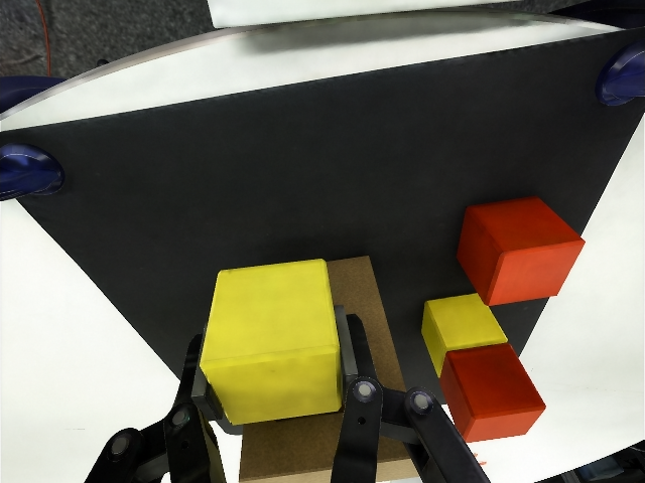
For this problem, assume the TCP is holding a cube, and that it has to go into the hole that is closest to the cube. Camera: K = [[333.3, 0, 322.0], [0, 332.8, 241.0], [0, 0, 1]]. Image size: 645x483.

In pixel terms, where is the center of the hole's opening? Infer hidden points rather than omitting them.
[312, 367]
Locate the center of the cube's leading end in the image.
[285, 368]
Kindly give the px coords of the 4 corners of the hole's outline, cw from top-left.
[267, 334], [351, 322], [367, 409], [264, 423]
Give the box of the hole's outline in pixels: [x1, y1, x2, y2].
[264, 322, 367, 423]
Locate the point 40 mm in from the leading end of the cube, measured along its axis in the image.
[272, 317]
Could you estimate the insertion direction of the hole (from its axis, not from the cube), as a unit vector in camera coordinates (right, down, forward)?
[0.12, 0.74, 0.66]
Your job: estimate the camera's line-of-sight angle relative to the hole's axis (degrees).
28.9°
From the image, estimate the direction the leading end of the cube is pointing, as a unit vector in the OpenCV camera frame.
[0.06, 0.77, 0.63]
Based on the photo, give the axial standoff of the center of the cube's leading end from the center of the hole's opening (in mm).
23.2 mm
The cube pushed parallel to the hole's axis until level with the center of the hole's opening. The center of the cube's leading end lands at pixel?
[293, 389]
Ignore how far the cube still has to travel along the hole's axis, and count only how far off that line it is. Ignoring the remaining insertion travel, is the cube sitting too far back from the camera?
No.
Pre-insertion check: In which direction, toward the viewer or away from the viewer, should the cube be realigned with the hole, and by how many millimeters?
Away from the viewer, 7.5 mm
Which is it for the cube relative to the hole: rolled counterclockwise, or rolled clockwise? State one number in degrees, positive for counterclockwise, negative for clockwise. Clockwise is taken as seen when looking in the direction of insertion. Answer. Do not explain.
1.1
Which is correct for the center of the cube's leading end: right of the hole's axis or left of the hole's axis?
Left
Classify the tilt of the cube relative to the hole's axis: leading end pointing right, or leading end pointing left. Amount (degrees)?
Left, 3.9°
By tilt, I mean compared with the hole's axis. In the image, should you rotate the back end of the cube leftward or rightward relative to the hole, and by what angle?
Leftward, 3.9°
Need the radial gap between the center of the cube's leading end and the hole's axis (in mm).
15.3 mm
